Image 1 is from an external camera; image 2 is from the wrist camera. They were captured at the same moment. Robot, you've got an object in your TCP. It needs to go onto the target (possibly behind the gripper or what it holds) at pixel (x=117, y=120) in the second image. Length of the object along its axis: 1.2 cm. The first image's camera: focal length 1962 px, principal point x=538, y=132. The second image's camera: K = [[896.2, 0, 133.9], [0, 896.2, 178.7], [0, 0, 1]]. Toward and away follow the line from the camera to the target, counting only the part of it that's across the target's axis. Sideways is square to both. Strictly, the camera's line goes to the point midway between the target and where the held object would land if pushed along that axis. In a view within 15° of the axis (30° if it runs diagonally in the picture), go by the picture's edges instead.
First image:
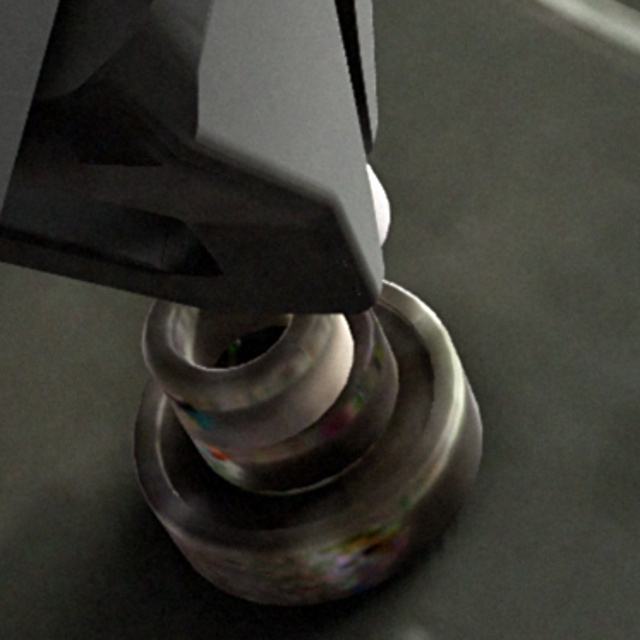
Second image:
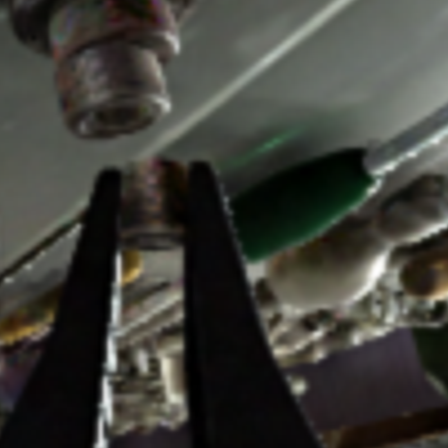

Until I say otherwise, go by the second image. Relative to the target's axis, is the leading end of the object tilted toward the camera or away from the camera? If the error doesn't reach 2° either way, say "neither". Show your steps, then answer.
If it were straight, the object would be seen about 71° from end-on
It's seen about 72° from end-on
Its rear end leans 72 - 71 = 1° away from the camera, so its leading end points toward the camera
Final answer: neither

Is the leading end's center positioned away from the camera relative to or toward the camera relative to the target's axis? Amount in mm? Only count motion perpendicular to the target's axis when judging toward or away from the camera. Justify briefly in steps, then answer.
The second image: leading end at x=154, y=168, target at x=117, y=120
The first image: leading end at x=324, y=229, target at x=230, y=312
Let g be the gap along the axis, d the offset away from the second image's camera, and s the offset to the right in the second image
s ≈ 3.9 mm
In the second image it looks 8.5 mm out along the axis: 0.92 g + 0.38 d - 0.01 s = 8.5
In the first image it looks 9.7 mm across the axis (right is positive): 0.82 d + 0.57 s = 9.7
Solving: g = 5.5 mm, d = 9.1 mm
Final answer: away, 9.1 mm

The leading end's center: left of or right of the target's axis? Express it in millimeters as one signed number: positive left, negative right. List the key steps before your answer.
Leading end at x=154, y=168, target at x=117, y=120
Gap along the axis ≈ 5.5 mm
Pushed straight on, it lands at x=147, y=136
Its miss has a component of 25.2 px right
Scale that way ≈ 6.53 px/mm
Offset = 25.2 / 6.53 = 3.9 mm
Final answer: -3.9

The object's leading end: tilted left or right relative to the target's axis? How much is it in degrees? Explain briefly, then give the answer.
Leading end at x=154, y=168
10 mm back along its center line: x=154, y=230
If it were straight, that would be at x=169, y=228
The difference has a component of 15.4 px left
At about 6.55 px/mm, that's 15.4 / 6.55 = 2.4 mm
Its rear end leans asin(2.4 / 10) = 14° that way, so its leading end points right
Final answer: right, 14°
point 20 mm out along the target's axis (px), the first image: x=142, y=158
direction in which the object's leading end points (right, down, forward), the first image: [0.22, 0.45, 0.87]
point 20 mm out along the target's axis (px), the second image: x=147, y=248
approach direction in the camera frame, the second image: [-0.22, -0.92, 0.32]
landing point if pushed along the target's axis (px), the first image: x=343, y=269

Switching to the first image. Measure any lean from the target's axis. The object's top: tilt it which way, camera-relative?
Away from the camera.

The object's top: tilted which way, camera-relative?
Toward the camera.
